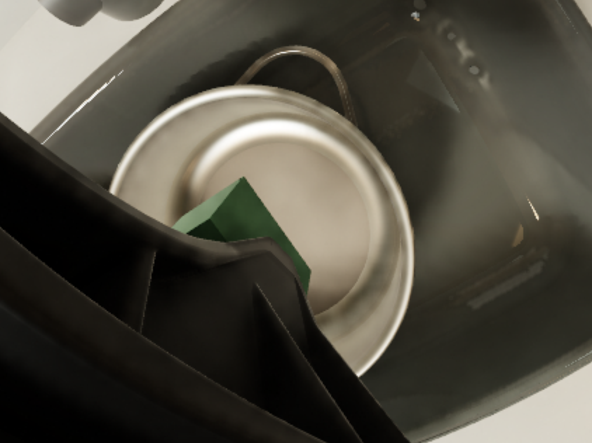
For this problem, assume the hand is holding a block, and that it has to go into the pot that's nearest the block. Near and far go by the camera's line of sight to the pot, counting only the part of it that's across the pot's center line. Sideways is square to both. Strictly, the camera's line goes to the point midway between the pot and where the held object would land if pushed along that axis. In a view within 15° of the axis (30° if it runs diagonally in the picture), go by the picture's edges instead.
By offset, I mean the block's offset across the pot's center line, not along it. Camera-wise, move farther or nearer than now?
Farther

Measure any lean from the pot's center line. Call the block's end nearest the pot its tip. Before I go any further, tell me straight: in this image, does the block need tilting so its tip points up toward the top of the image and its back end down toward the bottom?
No

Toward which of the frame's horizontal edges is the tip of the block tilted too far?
Toward the top edge

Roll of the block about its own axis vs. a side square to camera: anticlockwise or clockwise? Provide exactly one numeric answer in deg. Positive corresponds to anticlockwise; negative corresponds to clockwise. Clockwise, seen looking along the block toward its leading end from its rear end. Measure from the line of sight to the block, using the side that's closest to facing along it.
-29
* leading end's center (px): (246, 243)
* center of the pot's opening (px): (238, 258)
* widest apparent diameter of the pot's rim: 316 px
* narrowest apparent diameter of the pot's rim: 291 px
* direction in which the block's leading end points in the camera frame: [0.17, -0.29, 0.94]
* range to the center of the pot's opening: 15.8 cm
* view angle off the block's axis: 27°
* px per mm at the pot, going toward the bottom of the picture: 2.8
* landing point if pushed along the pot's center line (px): (255, 239)
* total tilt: 15°
